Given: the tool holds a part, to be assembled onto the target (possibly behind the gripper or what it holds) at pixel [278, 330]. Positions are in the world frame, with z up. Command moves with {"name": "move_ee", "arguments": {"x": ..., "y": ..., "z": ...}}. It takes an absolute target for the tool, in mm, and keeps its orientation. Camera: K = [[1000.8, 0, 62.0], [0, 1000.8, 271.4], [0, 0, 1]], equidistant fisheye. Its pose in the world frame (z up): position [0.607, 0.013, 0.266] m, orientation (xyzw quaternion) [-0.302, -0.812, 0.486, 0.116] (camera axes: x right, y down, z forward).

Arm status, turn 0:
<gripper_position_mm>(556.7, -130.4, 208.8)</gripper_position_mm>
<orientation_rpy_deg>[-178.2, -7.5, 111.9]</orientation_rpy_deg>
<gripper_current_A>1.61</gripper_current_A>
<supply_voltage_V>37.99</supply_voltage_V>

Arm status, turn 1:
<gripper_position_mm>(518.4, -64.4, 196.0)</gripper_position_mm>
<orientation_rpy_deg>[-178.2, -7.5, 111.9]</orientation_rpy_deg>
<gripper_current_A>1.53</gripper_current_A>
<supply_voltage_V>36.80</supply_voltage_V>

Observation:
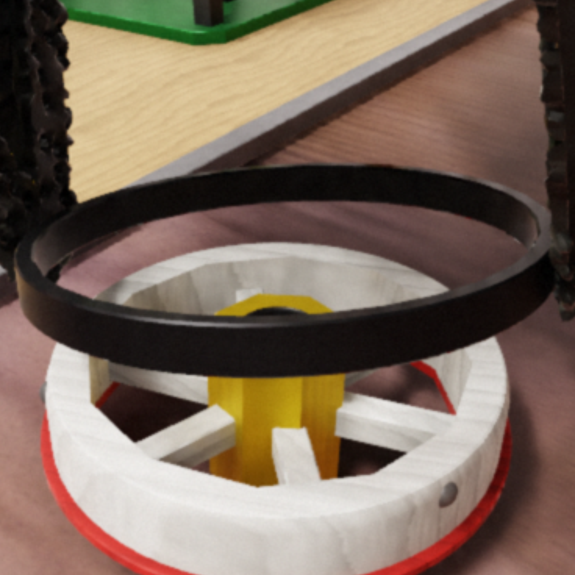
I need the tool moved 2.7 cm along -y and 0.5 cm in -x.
{"name": "move_ee", "arguments": {"x": 513.4, "y": -91.4, "z": 196.0}}
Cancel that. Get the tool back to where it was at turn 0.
{"name": "move_ee", "arguments": {"x": 556.7, "y": -130.4, "z": 208.8}}
